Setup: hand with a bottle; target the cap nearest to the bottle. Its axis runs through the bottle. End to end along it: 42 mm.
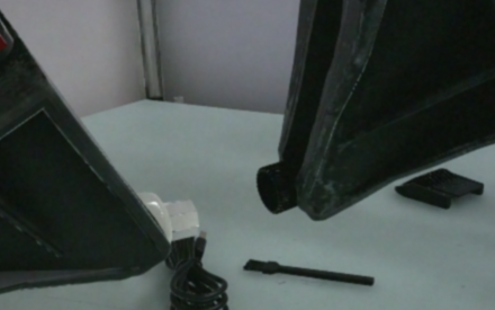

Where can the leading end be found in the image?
(190,217)
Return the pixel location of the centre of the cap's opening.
(267,191)
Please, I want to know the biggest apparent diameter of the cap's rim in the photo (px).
42
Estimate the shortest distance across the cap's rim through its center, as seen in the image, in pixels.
17
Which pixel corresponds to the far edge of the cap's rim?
(259,194)
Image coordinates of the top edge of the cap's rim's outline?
(260,171)
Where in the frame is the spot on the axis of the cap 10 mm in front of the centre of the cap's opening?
(240,200)
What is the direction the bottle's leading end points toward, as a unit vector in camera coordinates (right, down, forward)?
[0.86, -0.19, 0.47]
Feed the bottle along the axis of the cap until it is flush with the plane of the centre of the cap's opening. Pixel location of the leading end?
(267,190)
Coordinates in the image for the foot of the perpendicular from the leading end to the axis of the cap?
(189,218)
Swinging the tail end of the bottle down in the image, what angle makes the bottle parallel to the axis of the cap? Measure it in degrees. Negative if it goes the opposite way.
6.5
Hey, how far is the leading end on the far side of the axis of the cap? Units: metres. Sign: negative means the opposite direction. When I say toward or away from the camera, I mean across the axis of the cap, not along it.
-0.0004
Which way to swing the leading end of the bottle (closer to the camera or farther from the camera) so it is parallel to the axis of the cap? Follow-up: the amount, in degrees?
8.0 deg closer
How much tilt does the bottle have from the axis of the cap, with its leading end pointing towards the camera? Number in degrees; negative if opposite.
-8.0
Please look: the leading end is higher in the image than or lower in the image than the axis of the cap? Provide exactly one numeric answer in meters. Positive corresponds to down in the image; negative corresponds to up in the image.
-0.0003
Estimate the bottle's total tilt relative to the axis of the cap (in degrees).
10.3
